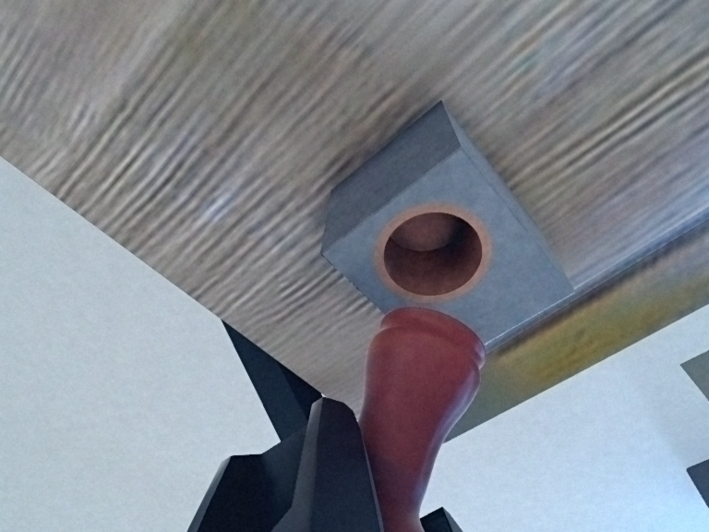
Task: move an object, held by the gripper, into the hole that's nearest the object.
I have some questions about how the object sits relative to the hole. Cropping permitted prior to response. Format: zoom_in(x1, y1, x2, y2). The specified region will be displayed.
zoom_in(240, 142, 630, 532)
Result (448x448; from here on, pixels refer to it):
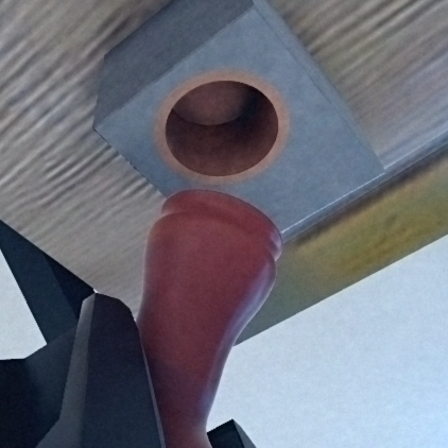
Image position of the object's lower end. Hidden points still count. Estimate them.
[220, 227]
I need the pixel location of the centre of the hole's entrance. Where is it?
[221, 131]
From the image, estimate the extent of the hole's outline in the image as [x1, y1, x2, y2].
[165, 80, 278, 176]
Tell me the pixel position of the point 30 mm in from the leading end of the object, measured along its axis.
[169, 369]
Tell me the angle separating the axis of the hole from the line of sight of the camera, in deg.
32°
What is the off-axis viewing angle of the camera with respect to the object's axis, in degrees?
57°
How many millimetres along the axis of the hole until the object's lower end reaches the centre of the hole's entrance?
35.8 mm
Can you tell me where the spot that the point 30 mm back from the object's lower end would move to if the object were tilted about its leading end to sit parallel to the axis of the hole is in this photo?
[240, 355]
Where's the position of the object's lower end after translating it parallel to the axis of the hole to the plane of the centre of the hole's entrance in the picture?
[206, 132]
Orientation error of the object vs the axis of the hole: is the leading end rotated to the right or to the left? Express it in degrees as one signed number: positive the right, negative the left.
24
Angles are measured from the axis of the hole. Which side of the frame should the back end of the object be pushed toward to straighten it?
Right
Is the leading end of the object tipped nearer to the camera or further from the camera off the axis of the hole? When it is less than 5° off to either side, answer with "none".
Nearer
